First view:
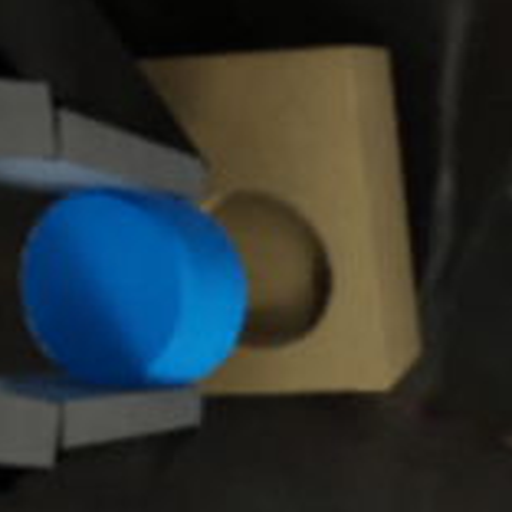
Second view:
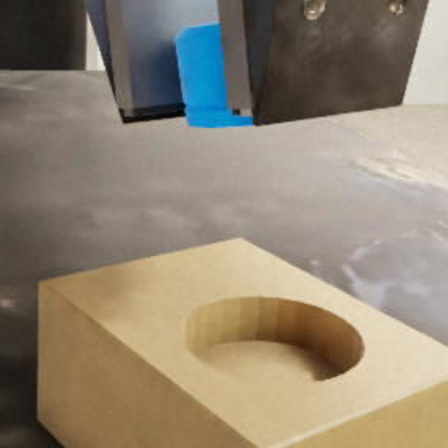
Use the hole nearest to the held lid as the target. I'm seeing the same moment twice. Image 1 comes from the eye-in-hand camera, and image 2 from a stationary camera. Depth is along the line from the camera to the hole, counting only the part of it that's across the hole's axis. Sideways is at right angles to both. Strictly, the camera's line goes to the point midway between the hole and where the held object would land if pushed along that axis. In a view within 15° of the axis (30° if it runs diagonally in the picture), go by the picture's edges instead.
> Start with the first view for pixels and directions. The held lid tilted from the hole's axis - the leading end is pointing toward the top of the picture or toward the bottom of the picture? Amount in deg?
Down, 15 degrees
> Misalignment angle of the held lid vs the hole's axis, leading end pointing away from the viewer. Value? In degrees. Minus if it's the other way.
-1
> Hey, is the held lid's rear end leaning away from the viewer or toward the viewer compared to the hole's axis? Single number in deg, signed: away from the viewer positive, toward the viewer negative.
1
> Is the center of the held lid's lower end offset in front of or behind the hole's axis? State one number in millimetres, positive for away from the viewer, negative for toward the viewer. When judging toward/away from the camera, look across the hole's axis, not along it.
-1.5
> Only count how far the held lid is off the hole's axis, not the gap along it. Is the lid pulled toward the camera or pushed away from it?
pulled
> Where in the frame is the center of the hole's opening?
[253, 271]
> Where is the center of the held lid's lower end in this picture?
[162, 292]
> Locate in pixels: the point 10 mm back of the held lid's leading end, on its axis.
[123, 290]
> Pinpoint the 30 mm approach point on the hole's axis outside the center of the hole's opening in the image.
[188, 304]
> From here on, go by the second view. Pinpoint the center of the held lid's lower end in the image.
[279, 112]
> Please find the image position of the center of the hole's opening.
[272, 335]
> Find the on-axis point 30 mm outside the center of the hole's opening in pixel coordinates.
[289, 168]
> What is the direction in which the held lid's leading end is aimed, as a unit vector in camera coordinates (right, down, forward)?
[0.15, 0.97, 0.20]
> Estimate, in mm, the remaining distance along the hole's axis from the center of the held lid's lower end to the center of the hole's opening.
38.3 mm
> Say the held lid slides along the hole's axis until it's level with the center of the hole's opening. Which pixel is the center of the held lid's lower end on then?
[259, 326]
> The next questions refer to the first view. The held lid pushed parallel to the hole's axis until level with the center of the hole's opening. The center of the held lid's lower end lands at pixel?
[251, 252]
